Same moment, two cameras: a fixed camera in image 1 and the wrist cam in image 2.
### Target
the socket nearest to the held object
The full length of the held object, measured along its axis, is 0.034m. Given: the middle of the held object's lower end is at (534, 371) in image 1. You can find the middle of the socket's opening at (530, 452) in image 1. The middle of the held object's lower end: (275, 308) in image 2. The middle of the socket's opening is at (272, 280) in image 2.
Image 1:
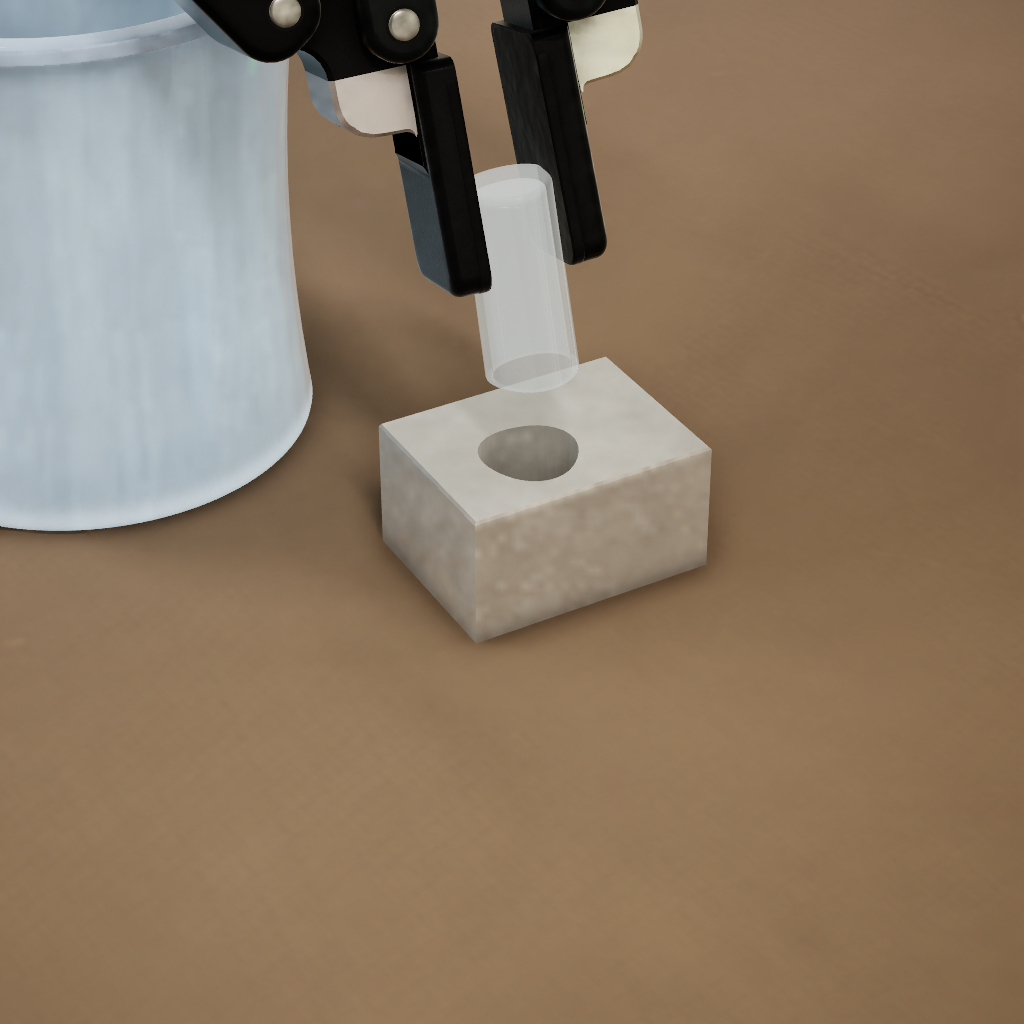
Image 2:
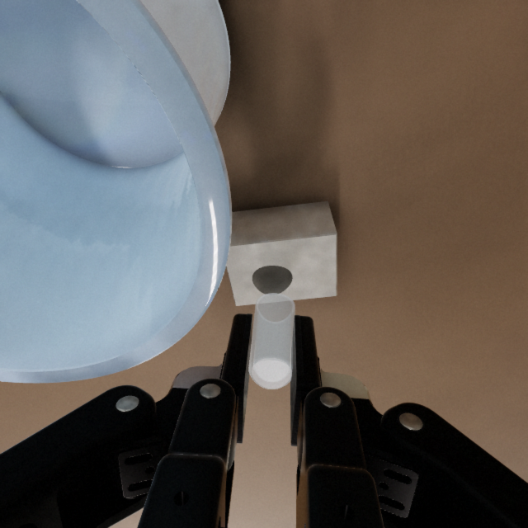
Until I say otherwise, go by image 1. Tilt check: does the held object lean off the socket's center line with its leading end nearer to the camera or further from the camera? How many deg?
6 degrees nearer
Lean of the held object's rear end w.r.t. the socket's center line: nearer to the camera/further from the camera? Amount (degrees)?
6 degrees further
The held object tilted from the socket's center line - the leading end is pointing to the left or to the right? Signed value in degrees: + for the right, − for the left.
+7
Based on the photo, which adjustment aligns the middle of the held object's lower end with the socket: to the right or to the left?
Left
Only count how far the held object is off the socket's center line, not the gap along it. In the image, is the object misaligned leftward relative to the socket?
No
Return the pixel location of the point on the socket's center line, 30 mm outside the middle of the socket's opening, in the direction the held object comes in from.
(530, 298)
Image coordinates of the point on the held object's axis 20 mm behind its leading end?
(518, 261)
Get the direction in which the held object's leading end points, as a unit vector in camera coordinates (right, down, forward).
[0.13, 0.87, 0.48]
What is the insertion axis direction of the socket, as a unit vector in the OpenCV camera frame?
[0.00, 0.82, 0.57]
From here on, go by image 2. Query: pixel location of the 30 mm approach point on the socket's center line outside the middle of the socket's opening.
(275, 335)
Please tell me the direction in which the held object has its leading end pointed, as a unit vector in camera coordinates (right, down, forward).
[0.06, -0.53, 0.85]
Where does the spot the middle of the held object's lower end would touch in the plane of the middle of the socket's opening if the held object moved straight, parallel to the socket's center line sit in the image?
(273, 280)
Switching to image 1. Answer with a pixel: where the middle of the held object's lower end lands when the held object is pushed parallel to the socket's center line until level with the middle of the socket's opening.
(534, 452)
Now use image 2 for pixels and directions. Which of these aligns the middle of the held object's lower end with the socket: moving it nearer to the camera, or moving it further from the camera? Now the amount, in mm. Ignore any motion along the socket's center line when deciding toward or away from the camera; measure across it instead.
0.4 mm nearer
